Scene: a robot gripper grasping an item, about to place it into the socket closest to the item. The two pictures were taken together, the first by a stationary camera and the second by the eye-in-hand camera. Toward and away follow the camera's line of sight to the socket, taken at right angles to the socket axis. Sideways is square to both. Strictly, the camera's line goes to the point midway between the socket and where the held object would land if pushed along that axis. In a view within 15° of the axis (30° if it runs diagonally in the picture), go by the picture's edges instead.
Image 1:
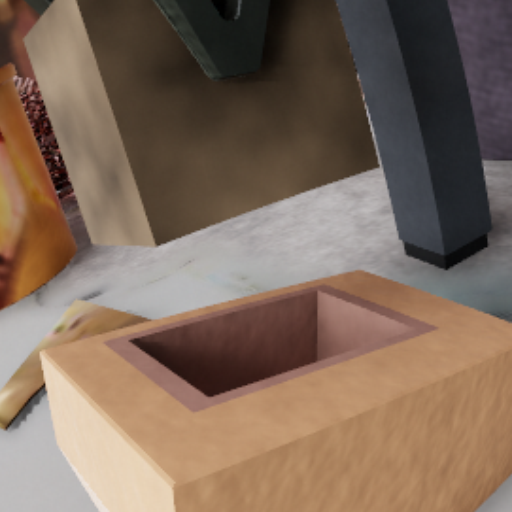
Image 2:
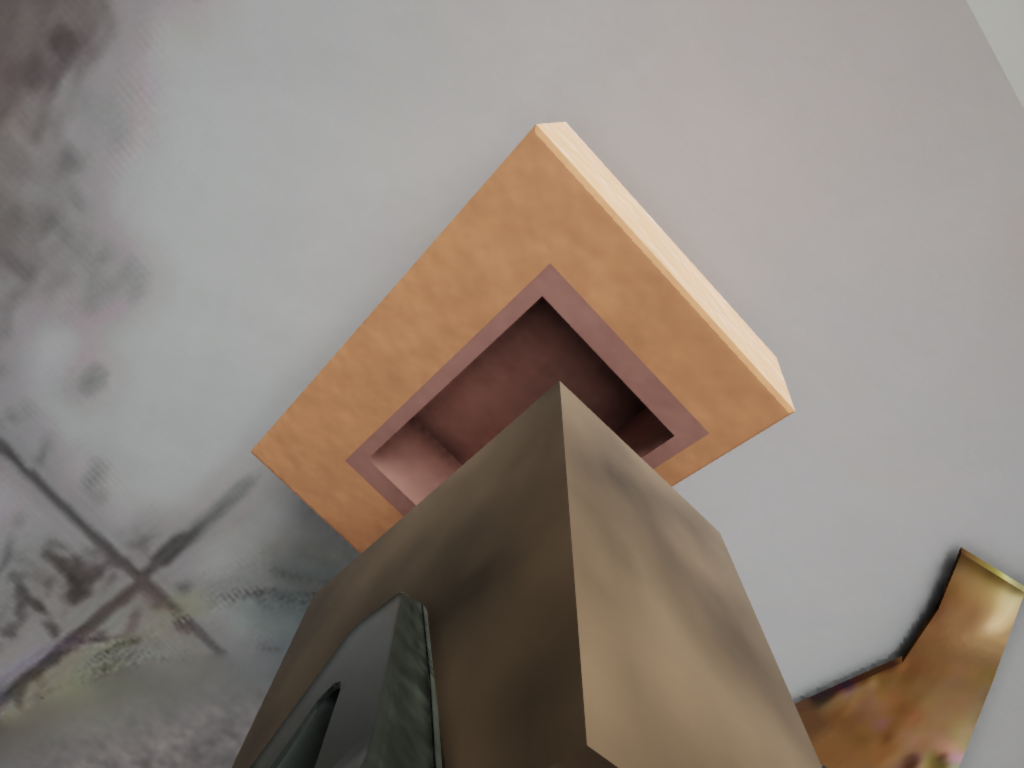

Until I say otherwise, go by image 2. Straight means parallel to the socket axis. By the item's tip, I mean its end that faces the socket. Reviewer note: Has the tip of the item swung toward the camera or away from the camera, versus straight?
The tip has swung 5° away from the camera.
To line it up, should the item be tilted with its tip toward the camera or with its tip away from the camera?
Tilt it 5° with its tip toward the camera.
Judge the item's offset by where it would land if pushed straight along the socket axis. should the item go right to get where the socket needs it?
no
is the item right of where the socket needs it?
yes
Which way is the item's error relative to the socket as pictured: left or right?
Right
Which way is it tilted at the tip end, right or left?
left
